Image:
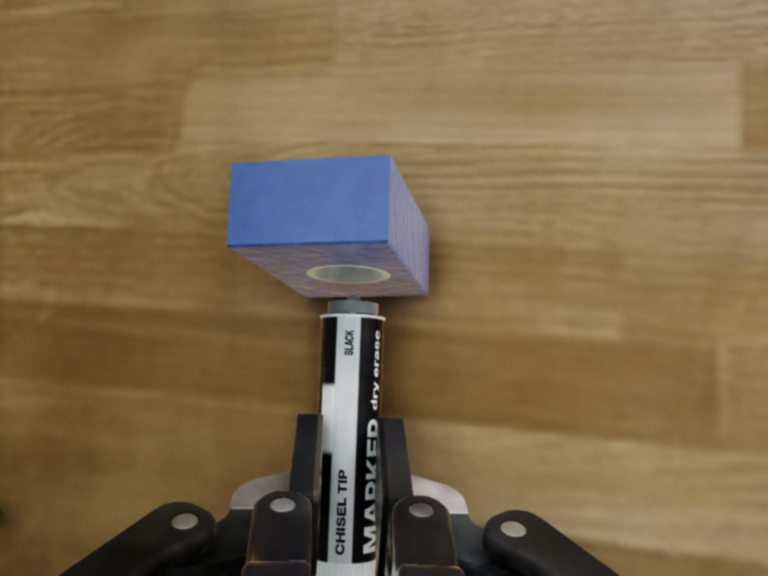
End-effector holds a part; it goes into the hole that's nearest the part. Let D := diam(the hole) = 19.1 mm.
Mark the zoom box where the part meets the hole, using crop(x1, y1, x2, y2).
crop(190, 240, 510, 560)
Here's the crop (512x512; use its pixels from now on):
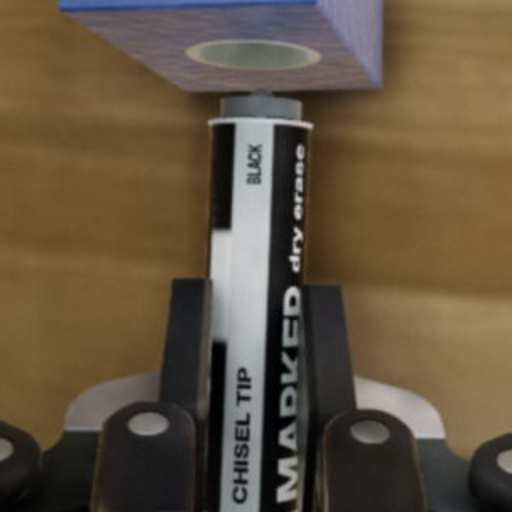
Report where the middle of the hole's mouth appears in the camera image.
[253, 55]
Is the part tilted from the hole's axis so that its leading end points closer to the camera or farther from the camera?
Closer
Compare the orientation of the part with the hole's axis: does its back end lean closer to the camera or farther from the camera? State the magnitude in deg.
Farther, 4°
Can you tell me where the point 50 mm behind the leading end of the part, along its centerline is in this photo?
[250, 386]
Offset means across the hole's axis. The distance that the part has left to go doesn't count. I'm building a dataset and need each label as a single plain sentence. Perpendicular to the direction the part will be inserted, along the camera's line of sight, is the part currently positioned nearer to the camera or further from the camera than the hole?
It is positioned further from the camera.
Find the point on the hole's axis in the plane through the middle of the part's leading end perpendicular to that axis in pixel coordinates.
[252, 79]
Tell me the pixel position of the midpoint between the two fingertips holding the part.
[253, 337]
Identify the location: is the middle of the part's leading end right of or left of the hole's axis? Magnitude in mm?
Right, 2 mm
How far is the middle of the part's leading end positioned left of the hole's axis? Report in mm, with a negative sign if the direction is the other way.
-2
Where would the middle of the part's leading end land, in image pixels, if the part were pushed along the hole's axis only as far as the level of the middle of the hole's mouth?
[262, 64]
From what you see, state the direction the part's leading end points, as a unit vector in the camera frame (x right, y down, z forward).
[0.03, -0.99, 0.14]
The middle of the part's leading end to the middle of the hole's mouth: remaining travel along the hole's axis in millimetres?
4 mm
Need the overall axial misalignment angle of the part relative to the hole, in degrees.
4°
